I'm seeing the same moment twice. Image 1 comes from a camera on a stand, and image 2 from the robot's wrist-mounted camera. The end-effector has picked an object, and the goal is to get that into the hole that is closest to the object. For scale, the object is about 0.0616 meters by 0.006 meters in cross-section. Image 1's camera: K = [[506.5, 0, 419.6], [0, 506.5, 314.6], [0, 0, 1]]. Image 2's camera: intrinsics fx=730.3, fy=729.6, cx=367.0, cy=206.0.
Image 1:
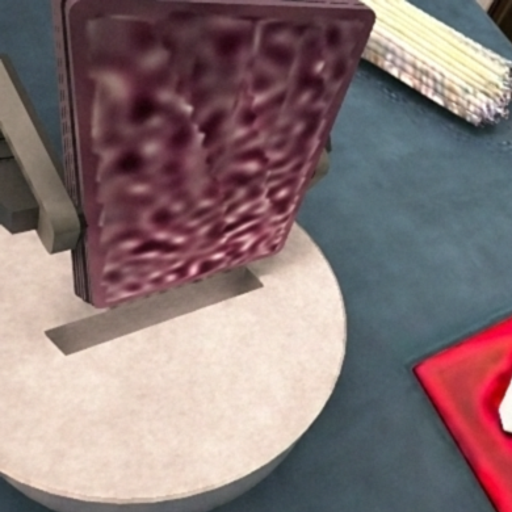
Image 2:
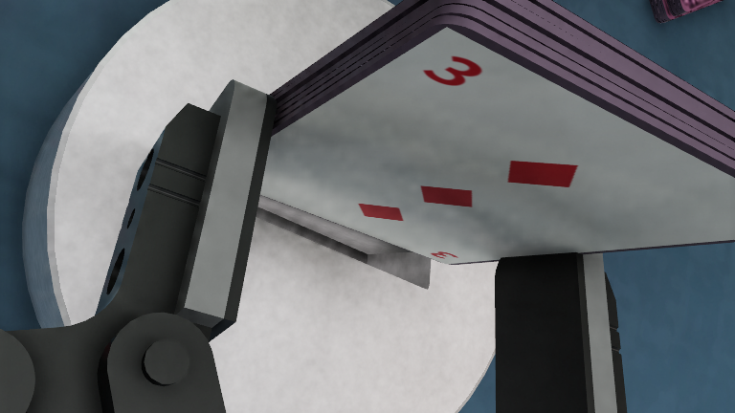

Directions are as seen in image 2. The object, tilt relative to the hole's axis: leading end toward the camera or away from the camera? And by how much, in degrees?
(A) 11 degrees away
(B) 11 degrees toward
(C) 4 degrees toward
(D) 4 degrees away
D

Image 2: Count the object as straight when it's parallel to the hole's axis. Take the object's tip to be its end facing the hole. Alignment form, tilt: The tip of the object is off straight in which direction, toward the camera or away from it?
The tip is off straight by 4° away from the camera.

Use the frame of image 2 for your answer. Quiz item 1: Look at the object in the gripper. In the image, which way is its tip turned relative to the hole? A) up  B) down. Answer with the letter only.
B

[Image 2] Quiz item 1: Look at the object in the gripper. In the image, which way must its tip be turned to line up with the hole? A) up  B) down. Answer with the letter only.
A

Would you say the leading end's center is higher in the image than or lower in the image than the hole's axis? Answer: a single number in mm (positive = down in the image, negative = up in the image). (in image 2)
-3.4

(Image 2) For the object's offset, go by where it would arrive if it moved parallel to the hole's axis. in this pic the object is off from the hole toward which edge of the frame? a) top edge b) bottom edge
a

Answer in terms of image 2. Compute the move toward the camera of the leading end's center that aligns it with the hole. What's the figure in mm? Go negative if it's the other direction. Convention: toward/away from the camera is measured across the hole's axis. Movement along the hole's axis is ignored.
-6.0

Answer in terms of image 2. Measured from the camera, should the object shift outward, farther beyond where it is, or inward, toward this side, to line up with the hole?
Outward

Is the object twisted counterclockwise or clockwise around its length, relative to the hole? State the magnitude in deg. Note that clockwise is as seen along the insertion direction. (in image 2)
2 degrees counterclockwise

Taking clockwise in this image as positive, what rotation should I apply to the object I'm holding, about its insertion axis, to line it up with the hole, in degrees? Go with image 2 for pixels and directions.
+2°
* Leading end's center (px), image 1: (188, 274)
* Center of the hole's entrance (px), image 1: (165, 306)
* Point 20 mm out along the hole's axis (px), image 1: (165, 274)
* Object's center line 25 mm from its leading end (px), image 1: (198, 224)
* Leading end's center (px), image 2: (334, 209)
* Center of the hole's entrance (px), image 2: (327, 225)
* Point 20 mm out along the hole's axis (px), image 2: (370, 219)
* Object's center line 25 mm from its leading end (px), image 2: (390, 194)
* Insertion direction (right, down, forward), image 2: [-0.51, 0.08, 0.85]
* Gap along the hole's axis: 15.8 mm
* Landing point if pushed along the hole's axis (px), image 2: (302, 214)
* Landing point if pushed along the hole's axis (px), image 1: (186, 299)

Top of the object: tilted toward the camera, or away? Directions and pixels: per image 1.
Away

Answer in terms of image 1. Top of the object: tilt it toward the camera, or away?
Toward
